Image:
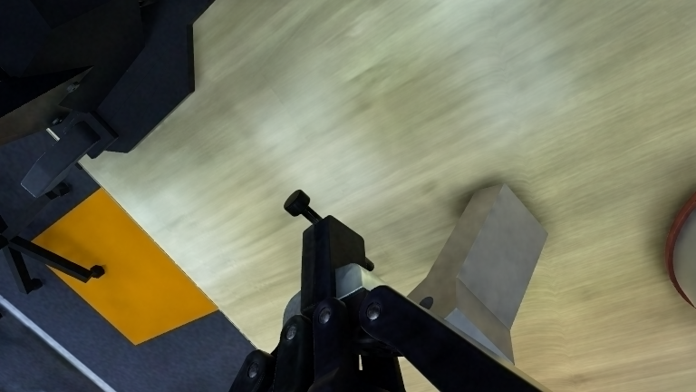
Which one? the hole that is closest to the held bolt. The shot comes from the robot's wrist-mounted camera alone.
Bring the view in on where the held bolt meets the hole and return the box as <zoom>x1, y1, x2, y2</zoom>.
<zoom>340, 240, 460, 360</zoom>
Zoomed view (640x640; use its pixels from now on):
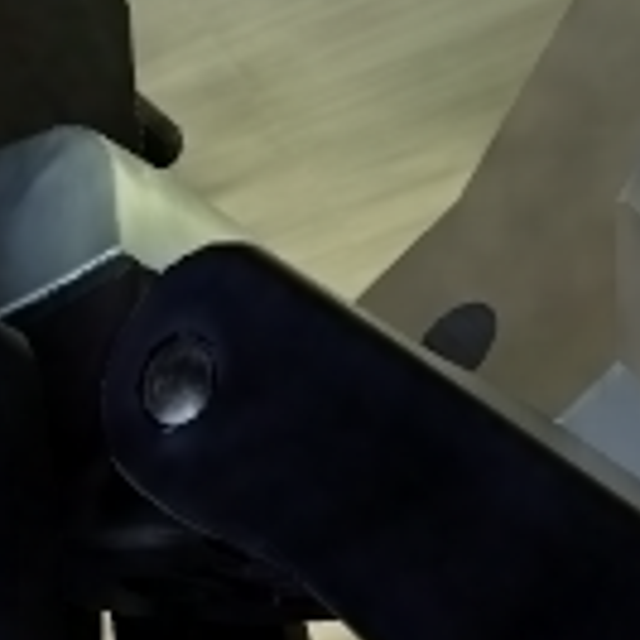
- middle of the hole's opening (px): [453, 347]
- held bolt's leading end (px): [169, 153]
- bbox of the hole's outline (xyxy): [411, 301, 496, 393]
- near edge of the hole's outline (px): [477, 368]
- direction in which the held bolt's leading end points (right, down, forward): [0.67, 0.63, 0.39]
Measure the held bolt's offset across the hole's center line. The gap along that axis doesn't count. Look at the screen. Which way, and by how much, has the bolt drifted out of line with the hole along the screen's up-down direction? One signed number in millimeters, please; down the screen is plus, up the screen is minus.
+5 mm
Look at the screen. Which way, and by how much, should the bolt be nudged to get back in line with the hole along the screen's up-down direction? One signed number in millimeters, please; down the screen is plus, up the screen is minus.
-5 mm
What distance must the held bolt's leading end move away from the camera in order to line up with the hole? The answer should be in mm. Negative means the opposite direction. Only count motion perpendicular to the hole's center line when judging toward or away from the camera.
1
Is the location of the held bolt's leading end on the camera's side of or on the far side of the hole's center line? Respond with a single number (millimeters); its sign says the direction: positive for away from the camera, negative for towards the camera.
-1
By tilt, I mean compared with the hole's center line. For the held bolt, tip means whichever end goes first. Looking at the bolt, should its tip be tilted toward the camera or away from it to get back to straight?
toward
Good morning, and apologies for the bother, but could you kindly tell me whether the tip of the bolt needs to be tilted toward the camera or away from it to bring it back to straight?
Toward
